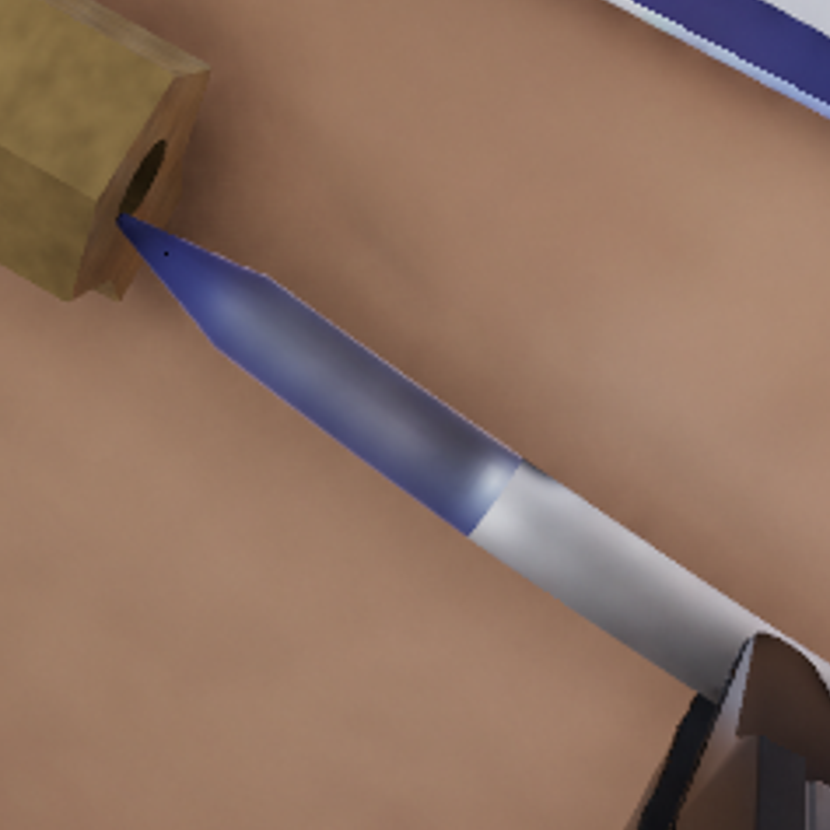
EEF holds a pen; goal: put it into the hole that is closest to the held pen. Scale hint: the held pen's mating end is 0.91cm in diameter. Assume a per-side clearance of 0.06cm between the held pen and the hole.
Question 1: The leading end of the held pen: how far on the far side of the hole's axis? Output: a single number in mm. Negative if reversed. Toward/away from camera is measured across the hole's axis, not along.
-3

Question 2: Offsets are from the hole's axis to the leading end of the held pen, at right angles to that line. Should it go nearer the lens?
No

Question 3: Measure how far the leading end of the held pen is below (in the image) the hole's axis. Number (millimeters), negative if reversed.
4

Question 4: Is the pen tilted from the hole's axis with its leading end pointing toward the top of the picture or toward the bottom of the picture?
up

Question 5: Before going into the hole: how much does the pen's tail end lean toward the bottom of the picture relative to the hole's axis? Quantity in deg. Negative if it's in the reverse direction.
9
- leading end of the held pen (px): (119, 218)
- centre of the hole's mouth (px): (141, 182)
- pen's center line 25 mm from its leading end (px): (313, 366)
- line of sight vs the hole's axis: 78°
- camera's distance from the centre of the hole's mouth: 18.9 cm

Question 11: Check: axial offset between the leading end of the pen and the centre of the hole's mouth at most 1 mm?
yes
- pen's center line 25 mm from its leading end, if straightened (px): (332, 335)
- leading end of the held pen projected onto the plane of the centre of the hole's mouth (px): (116, 216)
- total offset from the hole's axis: 5 mm
